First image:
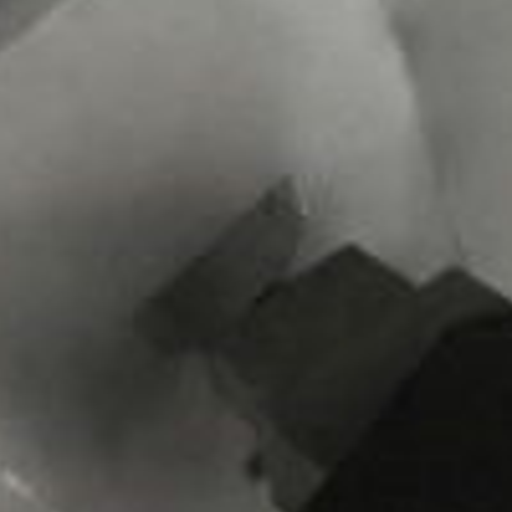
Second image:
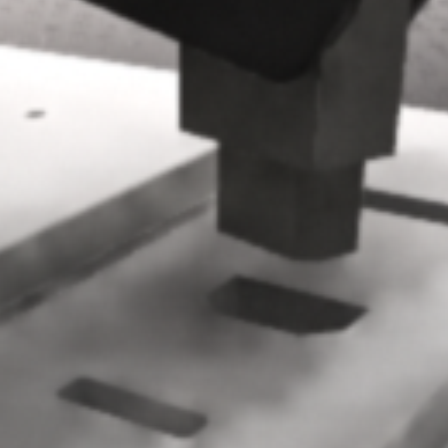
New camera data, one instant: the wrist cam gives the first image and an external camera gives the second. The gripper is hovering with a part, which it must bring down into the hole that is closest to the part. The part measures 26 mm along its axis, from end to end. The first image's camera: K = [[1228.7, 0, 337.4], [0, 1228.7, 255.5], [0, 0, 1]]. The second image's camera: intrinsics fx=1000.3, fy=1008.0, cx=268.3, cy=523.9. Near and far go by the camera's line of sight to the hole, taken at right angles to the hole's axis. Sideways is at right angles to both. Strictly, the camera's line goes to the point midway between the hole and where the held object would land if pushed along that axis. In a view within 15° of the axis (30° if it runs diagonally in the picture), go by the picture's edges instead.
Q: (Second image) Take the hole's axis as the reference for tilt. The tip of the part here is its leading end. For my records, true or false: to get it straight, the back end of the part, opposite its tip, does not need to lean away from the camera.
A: True
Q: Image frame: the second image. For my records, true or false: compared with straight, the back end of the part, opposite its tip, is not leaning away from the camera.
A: False
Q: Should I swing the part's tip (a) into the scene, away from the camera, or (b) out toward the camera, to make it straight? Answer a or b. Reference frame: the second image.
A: a
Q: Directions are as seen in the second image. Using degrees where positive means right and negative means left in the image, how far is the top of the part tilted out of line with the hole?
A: 3°
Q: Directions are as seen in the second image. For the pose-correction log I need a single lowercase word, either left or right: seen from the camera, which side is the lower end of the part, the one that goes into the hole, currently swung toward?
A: left
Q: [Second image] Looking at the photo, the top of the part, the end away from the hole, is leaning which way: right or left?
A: right
